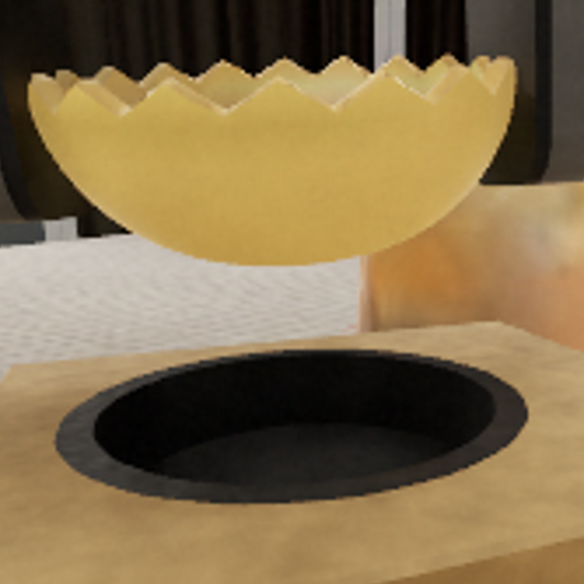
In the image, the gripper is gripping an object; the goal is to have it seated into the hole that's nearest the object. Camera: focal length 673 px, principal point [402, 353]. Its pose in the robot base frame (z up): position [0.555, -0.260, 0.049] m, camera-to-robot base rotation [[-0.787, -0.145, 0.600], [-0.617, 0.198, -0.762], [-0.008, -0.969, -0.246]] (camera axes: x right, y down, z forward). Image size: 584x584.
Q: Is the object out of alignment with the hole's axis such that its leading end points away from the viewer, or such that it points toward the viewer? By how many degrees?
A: Away, 11°

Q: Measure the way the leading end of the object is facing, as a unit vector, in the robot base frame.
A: [0.10, -0.17, -0.98]

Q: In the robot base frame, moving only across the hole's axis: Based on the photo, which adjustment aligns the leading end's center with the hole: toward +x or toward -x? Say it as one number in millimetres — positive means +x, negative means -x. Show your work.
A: Move to the right ≈ -0.5 mm, along [-0.68, -0.73, 0.00]
Move away from the viewer ≈ -0.7 mm, along [0.73, -0.68, 0.00]
x: -0.5 × -0.68 + -0.7 × 0.73 = -0.2 mm
So: -0.2

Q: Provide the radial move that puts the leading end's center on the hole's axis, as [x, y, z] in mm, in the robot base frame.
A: [-0.2, 0.8, 0.0]

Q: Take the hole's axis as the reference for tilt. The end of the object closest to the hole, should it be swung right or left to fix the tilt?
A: It should be swung left.

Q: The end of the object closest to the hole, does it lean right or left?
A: It leans right.

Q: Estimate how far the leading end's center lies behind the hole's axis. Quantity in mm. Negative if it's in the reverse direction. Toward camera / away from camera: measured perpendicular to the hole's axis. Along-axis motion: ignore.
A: 0.7
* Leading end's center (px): [299, 242]
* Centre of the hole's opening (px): [302, 401]
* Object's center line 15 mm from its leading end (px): [285, 102]
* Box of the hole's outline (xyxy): [94, 354, 496, 484]
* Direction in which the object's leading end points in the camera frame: [0.03, 0.90, 0.43]
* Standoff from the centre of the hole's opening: 18.8 mm
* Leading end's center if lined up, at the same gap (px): [295, 243]
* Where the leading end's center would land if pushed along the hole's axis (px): [306, 399]
